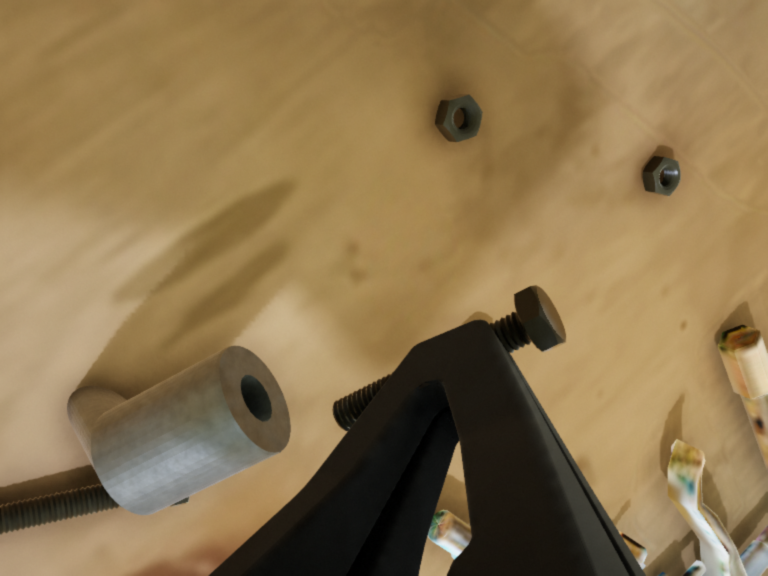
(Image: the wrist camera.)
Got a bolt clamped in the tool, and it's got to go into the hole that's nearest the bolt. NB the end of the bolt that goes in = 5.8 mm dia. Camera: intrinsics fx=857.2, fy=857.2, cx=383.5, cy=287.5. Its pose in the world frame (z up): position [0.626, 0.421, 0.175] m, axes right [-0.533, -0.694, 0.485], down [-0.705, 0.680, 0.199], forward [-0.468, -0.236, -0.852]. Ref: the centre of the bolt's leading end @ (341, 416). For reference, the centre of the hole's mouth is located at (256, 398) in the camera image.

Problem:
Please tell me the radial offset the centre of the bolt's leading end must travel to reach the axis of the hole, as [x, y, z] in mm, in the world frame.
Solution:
[8.0, -3.0, -4.3]

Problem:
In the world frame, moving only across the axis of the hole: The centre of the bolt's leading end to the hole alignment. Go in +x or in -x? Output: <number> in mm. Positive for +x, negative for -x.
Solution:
8.0

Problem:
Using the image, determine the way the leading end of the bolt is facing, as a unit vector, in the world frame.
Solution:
[-0.05, 0.79, -0.61]

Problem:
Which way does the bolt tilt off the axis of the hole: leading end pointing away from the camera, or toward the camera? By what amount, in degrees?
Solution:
away, 3.8°

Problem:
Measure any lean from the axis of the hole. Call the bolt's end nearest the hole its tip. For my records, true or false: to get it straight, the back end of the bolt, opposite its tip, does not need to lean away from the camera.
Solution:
False

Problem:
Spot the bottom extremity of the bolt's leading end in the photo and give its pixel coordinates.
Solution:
(348, 432)

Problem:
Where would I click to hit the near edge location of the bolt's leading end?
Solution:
(334, 420)

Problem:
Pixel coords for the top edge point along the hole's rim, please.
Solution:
(245, 375)

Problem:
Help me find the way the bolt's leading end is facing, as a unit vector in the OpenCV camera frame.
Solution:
[-0.82, 0.45, 0.35]

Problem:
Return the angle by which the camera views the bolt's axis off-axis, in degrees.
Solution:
62.8°

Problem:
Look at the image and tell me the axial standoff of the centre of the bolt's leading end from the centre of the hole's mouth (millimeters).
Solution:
13.1 mm

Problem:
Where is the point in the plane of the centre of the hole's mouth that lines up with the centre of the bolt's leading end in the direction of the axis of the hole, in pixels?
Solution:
(280, 446)

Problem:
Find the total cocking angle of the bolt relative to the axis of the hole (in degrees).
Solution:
3.9°
